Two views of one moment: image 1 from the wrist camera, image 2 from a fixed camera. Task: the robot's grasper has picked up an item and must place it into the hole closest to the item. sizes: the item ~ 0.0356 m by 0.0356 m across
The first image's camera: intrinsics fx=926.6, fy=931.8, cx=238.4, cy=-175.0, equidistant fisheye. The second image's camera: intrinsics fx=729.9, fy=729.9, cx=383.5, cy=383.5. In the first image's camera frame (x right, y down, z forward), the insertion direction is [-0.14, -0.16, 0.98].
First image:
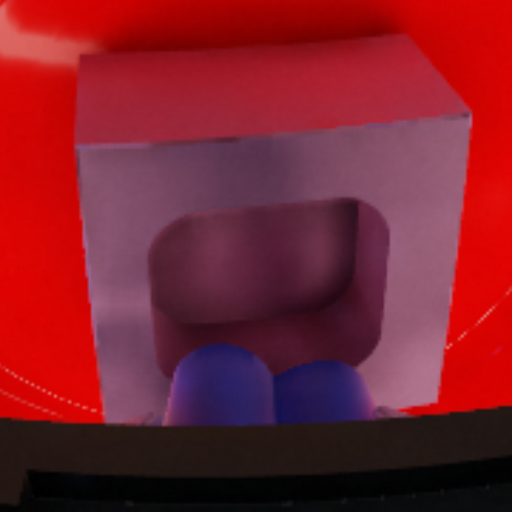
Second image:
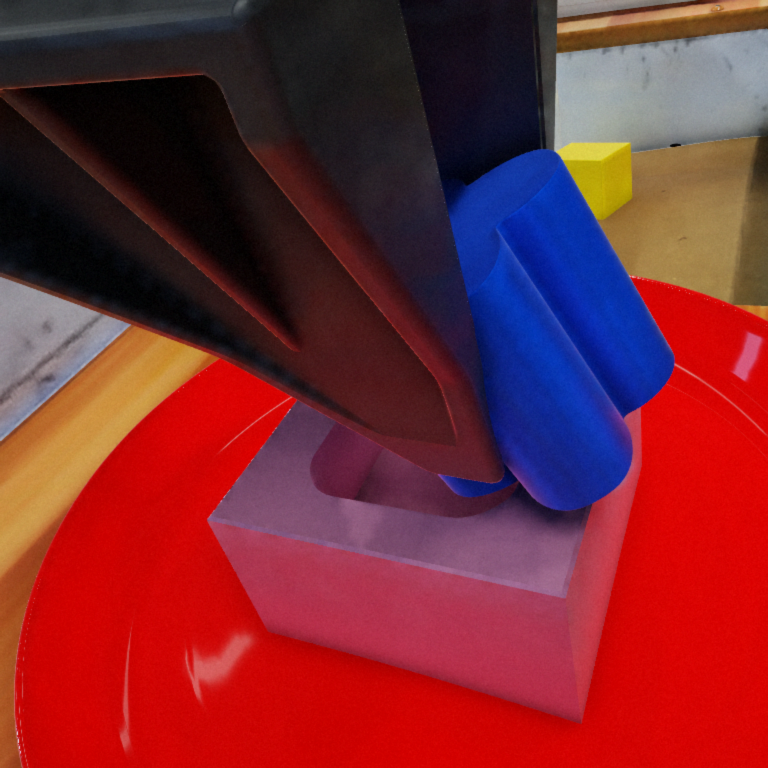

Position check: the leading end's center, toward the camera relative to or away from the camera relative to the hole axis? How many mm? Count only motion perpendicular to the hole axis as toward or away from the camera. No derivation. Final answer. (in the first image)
25.0 mm away
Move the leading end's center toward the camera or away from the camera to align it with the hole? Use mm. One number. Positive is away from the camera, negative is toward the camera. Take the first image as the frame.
-25.0
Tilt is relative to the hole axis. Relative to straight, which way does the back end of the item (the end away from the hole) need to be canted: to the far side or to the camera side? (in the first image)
Far side
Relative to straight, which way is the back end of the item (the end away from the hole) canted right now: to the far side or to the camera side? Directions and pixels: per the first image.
Camera side
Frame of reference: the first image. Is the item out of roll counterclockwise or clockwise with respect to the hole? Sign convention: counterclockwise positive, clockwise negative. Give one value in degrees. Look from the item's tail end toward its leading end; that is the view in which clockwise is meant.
-13
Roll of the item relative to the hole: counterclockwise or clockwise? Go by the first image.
clockwise
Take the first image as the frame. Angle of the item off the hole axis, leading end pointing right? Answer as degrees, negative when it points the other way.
4
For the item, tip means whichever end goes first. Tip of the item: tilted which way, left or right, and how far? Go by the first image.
4° to the right
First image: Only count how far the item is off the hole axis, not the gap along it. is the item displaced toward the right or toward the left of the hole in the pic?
toward the left
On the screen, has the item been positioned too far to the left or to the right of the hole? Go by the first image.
It has been positioned too far to the left.
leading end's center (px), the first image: (262, 437)
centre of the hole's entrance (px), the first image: (270, 301)
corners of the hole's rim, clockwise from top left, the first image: (145, 213), (393, 191), (378, 370), (157, 394)
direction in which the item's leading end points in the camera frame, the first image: [0.01, 0.20, 0.98]
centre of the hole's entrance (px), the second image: (430, 428)
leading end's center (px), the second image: (555, 418)
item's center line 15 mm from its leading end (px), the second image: (510, 358)
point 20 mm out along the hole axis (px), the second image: (409, 345)
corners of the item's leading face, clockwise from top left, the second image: (516, 347), (689, 335), (609, 518), (432, 493)
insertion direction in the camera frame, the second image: [0.22, 0.78, 0.59]
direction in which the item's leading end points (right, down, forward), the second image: [0.58, 0.66, 0.47]
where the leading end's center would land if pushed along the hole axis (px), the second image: (559, 456)
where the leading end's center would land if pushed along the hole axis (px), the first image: (254, 405)
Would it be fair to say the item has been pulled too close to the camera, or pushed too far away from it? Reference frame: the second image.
pulled
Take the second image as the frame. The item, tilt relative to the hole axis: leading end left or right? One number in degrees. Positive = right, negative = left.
23
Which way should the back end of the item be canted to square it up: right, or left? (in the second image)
It should be canted right.
